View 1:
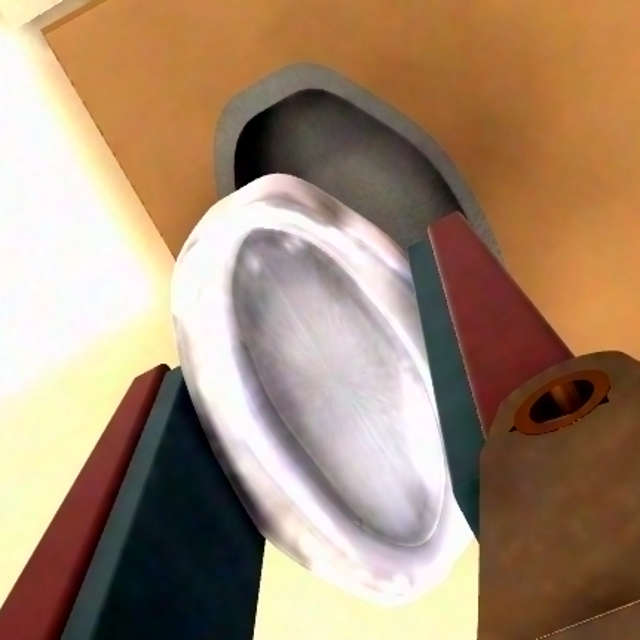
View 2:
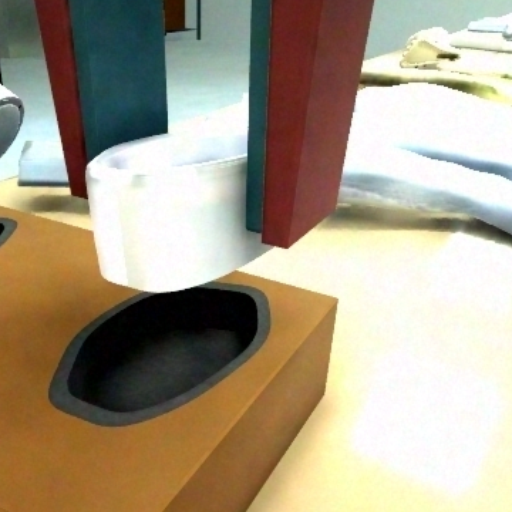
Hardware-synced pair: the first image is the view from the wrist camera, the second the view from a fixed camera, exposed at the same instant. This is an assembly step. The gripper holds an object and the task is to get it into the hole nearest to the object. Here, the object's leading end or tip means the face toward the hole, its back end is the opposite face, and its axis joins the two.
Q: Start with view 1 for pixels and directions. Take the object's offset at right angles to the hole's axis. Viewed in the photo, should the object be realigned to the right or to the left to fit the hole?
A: Right
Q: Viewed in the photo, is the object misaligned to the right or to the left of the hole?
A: Left
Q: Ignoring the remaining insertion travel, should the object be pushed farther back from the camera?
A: No.
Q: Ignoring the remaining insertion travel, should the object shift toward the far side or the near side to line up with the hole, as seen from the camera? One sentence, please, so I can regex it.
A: It should shift toward the near side.
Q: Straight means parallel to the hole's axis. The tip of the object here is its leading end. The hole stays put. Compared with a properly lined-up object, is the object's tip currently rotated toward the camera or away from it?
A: The tip is rotated 2° away from the camera.
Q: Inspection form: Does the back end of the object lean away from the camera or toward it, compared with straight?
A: The back end leans 2° toward the camera.
